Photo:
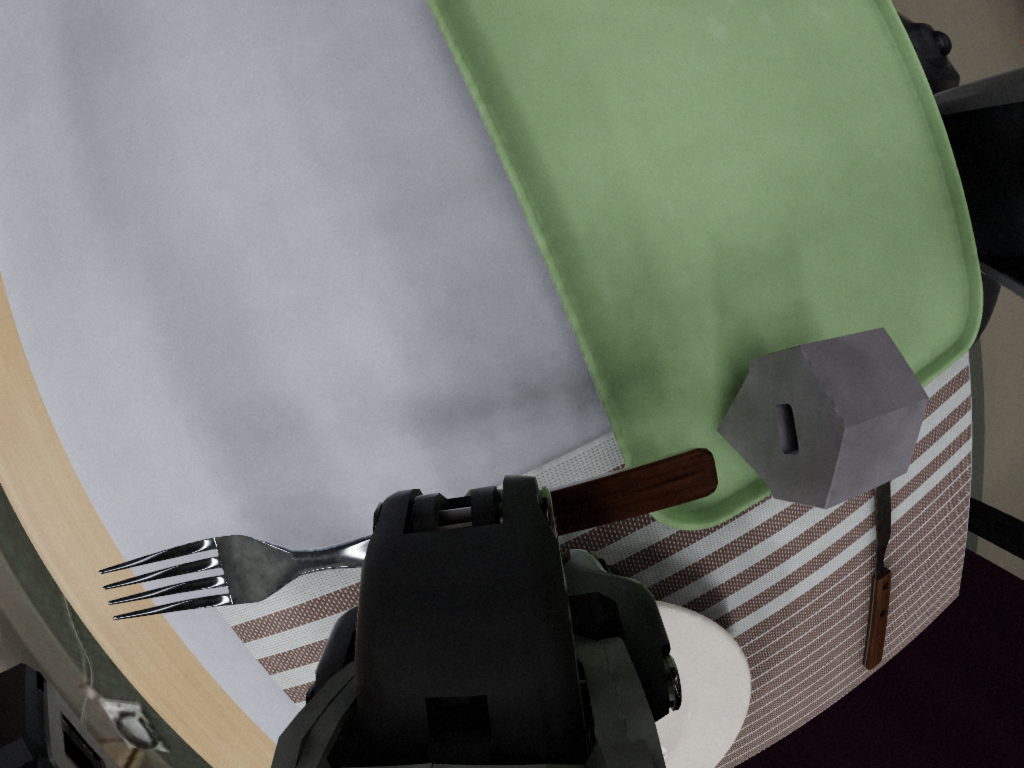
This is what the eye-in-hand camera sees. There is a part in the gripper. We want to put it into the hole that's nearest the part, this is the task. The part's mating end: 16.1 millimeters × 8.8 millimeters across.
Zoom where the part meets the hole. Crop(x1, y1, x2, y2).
crop(510, 250, 860, 600)
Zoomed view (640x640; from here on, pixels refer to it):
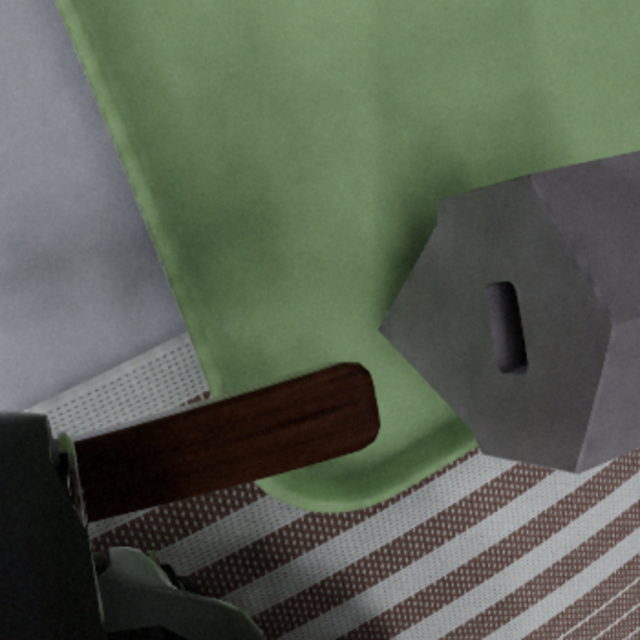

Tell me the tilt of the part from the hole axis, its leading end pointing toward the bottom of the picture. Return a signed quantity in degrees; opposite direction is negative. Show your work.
Leading end at [368, 398]
50 mm back along its center line: [101, 473]
If it were straight, that would be at [100, 466]
The difference has a component of 6.3 px toward the bottom of the picture
At about 5.99 px/mm, that's 6.3 / 5.99 = 1.1 mm
Its tail end leans asin(1.1 / 50) = 1° that way, so its leading end points toward the top of the picture
Answer: -1

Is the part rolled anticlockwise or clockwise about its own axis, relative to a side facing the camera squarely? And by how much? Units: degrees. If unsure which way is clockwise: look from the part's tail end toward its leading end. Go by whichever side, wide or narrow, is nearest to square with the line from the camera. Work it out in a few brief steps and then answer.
Across its leading end, its midline runs from [361, 362] to [374, 434]
Square to the camera, that would run from [358, 362] to [378, 434]
So it's rolled about 12° clockwise
Answer: 12° clockwise

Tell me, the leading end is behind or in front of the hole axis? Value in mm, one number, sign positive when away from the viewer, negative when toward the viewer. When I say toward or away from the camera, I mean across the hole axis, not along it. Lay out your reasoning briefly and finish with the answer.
Leading end at [368, 398], hole at [506, 328]
Gap along the axis ≈ 29.6 mm
Pushed straight in, it lands at [497, 359]
Its miss has a component of 16.3 px away from the viewer
Scale that way ≈ 2.94 px/mm
Offset = 16.3 / 2.94 = 5.5 mm
Answer: 5.5

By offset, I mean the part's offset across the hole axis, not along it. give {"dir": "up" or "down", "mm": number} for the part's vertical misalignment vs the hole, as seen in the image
{"dir": "down", "mm": 5.2}

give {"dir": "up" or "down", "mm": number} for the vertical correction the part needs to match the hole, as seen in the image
{"dir": "up", "mm": 5.2}

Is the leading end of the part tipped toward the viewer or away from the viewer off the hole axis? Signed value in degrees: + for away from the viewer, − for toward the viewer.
0

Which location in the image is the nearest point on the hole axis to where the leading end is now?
[374, 366]
